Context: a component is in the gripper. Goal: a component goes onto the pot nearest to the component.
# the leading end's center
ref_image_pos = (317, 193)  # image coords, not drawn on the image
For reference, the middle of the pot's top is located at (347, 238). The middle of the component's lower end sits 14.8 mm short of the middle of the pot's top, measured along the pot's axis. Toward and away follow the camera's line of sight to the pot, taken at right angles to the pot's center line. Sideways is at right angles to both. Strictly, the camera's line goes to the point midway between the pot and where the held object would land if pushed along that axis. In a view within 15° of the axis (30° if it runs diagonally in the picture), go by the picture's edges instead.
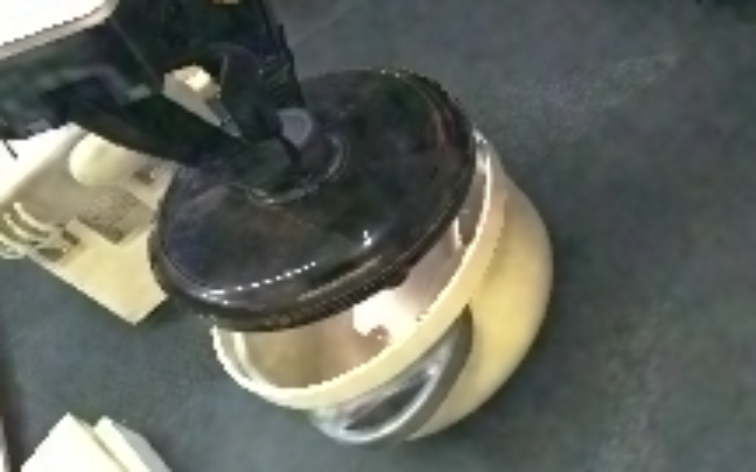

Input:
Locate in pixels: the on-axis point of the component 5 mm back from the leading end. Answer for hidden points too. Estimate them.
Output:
(311, 184)
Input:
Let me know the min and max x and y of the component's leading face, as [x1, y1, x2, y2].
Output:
[158, 78, 476, 332]
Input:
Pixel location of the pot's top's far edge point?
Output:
(277, 178)
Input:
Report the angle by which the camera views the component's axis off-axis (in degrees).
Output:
51
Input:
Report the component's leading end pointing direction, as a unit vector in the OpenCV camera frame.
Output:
[0.23, 0.70, 0.67]
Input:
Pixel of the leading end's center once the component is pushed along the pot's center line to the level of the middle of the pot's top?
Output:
(344, 216)
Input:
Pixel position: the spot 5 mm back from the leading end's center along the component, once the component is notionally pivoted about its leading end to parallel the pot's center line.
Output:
(308, 185)
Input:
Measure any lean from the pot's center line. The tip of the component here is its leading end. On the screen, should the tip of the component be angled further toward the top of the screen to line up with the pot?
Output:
Yes
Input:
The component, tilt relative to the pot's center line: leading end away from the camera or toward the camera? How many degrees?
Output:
6 deg away
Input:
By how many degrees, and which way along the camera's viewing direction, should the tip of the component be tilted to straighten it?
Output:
6° toward the camera
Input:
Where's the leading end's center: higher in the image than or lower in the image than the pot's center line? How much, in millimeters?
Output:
5 mm higher
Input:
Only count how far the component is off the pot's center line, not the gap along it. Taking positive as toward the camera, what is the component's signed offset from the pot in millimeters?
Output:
-10 mm
